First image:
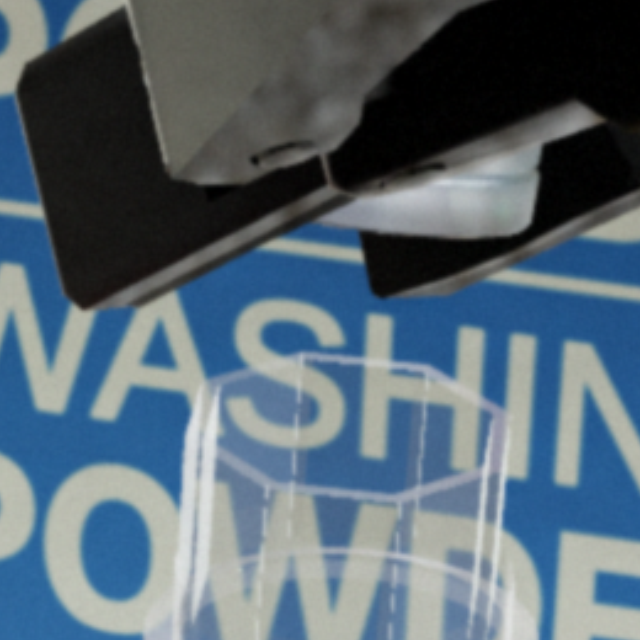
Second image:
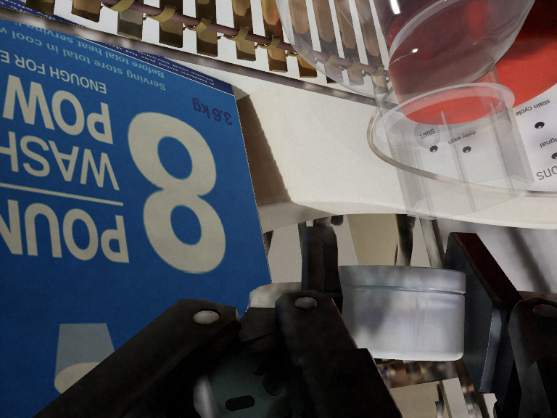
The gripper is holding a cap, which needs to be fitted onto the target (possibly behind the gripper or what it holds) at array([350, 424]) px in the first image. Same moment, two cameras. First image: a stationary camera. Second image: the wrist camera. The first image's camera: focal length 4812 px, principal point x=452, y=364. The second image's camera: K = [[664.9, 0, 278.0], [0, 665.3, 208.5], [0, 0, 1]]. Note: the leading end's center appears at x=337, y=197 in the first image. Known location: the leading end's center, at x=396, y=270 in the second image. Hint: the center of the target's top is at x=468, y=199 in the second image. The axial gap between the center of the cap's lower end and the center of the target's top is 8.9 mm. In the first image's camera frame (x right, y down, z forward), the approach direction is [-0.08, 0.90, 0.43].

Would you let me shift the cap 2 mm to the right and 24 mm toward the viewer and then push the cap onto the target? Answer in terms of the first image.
Not yet. Tilt the cap's tail end 4 deg to the left and 15 deg toward the viewer, pivoting on its leading end. Then make that move, and slide it straight on.

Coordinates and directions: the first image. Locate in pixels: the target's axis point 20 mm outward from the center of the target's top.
x=367, y=192

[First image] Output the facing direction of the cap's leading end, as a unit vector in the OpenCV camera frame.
[-0.15, 0.97, 0.19]

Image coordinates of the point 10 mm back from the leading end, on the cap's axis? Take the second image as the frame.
x=395, y=314

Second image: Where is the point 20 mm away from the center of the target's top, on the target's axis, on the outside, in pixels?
x=494, y=292

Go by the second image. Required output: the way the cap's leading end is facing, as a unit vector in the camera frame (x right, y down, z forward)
[0.05, -0.99, 0.16]

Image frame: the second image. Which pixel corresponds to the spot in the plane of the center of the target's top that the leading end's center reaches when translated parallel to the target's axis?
x=388, y=234

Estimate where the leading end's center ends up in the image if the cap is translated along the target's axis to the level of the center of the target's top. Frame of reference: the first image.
x=330, y=294

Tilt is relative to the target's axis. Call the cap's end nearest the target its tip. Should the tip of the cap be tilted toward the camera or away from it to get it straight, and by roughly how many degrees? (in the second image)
Away from the camera, 4°

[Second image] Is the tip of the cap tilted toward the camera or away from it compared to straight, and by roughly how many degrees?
Toward the camera, 4°

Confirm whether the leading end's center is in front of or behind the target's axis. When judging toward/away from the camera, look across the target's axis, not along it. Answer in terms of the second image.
behind

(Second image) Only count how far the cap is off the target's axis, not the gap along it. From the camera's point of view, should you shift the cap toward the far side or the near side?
The near side

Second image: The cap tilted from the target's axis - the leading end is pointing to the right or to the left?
right

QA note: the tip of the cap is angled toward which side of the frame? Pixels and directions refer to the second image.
Right

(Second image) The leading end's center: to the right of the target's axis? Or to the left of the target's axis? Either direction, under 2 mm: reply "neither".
left
